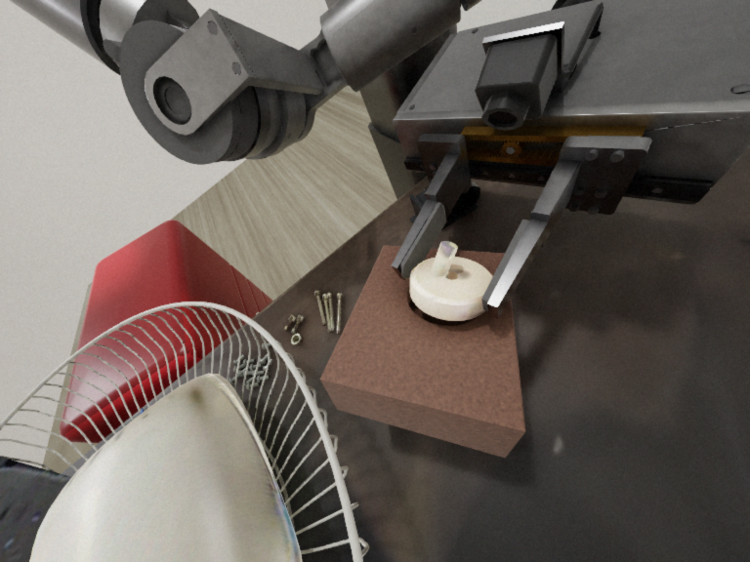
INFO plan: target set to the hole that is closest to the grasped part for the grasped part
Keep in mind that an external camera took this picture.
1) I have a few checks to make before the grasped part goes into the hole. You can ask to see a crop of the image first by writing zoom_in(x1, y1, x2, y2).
zoom_in(370, 230, 530, 390)
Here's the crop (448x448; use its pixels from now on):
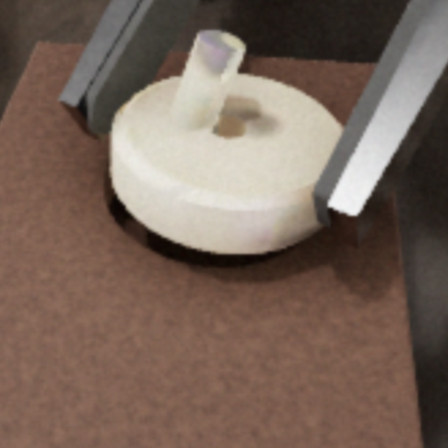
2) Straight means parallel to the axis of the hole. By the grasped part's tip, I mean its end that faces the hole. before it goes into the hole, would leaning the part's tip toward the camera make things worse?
yes
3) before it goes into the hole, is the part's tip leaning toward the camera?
yes
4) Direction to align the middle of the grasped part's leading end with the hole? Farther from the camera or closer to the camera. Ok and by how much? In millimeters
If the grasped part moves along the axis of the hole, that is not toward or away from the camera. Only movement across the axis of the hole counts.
Farther, 4 mm
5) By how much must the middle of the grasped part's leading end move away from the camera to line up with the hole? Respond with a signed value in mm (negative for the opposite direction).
+4
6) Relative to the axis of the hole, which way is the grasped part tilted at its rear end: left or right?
Right
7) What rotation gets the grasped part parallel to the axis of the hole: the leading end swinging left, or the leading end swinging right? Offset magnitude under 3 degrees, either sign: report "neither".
neither
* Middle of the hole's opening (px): (209, 182)
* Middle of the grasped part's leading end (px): (220, 179)
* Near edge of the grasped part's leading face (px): (214, 256)
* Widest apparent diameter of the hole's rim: 221 px
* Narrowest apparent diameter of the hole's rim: 153 px
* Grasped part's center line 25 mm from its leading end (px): (235, 64)
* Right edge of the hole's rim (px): (323, 193)
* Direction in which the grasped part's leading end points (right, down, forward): [0.07, 0.81, 0.59]
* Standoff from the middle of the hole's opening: 5 mm
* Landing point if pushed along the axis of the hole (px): (218, 198)
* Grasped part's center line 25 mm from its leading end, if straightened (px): (230, 73)
